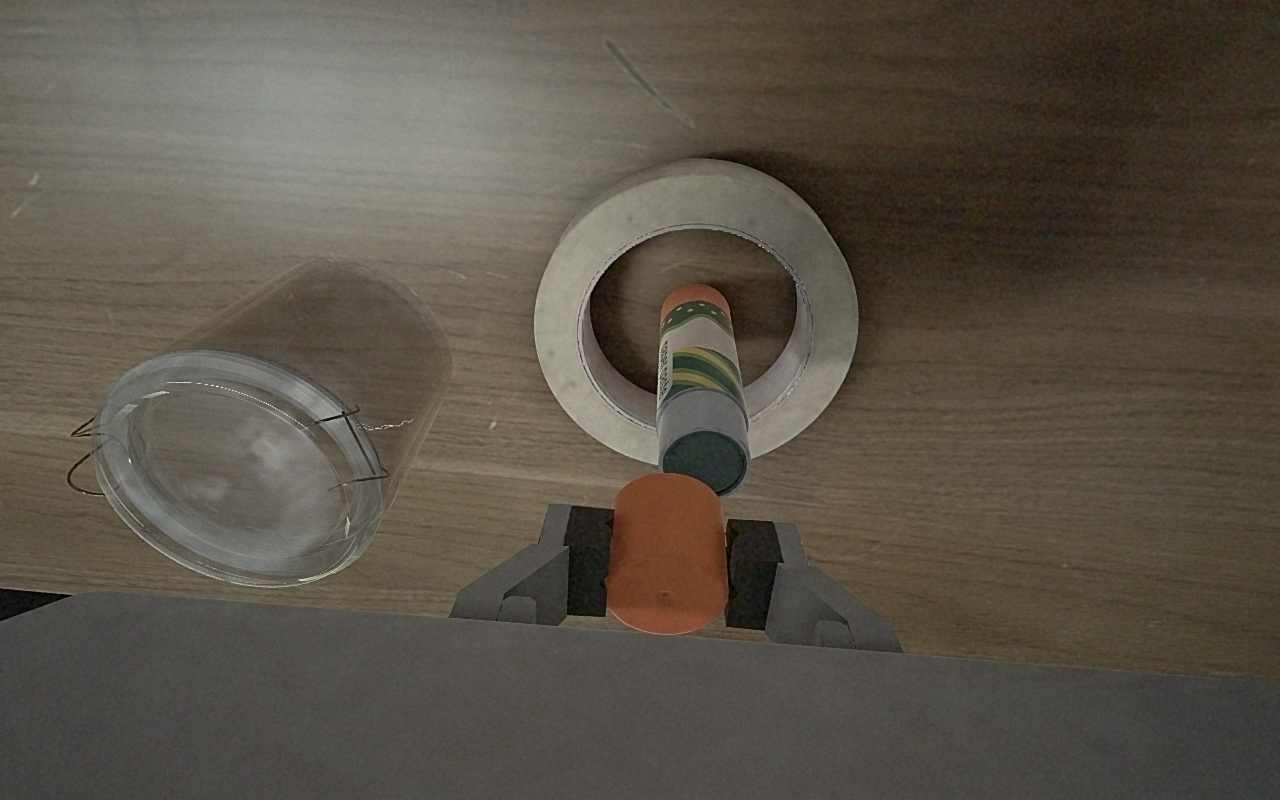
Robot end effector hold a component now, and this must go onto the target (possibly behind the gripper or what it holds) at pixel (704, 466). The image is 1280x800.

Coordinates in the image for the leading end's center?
[667, 514]
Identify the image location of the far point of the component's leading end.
[668, 552]
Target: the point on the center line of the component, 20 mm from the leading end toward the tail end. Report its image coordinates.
[665, 581]
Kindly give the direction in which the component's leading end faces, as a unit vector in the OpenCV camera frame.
[0.05, -0.58, 0.81]
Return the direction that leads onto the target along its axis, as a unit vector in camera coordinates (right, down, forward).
[0.05, -0.51, 0.86]
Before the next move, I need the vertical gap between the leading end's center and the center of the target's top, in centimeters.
2.0 cm
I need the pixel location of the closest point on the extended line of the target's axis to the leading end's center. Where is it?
[707, 516]
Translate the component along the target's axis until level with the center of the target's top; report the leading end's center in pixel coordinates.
[667, 464]
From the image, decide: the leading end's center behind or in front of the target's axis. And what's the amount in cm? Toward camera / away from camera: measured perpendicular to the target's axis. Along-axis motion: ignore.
in front, 0.1 cm
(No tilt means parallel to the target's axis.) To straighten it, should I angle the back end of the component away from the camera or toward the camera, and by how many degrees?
Toward the camera, 5 degrees
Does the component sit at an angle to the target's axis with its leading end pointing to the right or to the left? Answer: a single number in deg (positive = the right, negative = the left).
0
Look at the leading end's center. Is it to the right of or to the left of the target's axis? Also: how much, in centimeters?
left, 1.0 cm
